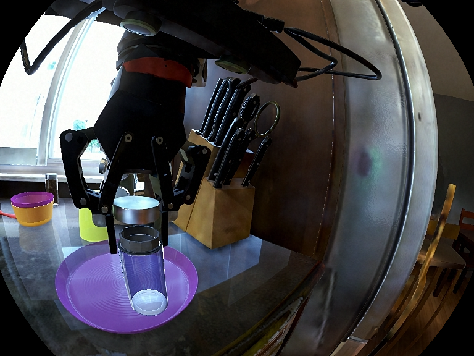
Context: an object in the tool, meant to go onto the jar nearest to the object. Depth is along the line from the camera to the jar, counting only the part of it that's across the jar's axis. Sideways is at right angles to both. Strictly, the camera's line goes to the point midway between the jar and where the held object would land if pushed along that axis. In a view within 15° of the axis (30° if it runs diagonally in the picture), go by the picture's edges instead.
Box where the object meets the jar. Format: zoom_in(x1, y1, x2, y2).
zoom_in(90, 150, 190, 250)
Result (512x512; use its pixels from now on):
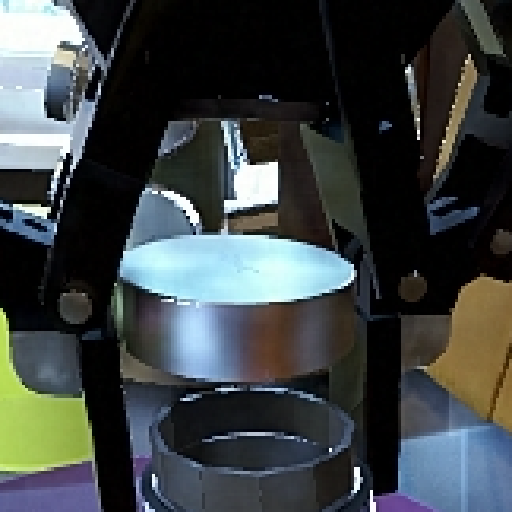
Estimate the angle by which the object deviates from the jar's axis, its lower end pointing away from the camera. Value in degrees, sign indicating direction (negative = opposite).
1
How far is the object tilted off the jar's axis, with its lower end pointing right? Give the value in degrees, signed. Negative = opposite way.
0
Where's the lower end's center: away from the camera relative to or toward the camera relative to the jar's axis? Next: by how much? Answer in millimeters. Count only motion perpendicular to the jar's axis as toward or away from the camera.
5.8 mm away
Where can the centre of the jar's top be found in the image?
(252, 426)
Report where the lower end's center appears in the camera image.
(236, 333)
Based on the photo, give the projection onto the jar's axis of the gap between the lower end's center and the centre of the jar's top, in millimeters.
15.0
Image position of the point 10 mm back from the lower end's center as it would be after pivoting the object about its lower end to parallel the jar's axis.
(235, 278)
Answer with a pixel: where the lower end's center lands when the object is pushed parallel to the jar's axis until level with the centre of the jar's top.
(240, 413)
